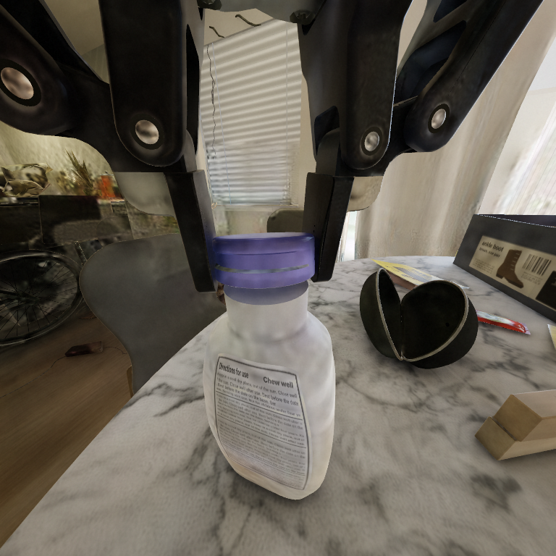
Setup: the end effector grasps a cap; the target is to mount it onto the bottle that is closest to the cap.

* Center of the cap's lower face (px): (265, 272)
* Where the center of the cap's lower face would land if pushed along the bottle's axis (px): (265, 282)
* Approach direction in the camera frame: [0.02, 0.91, 0.41]

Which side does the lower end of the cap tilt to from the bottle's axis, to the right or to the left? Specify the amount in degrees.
0°
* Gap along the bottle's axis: 4.4 mm
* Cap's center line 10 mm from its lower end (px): (264, 248)
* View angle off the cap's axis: 76°
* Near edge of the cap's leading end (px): (266, 289)
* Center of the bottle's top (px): (265, 282)

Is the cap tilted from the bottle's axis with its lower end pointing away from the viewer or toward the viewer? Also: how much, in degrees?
8° toward

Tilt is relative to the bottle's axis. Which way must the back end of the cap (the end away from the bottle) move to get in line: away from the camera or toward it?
Toward it
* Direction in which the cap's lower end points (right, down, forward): [0.04, 0.96, 0.28]
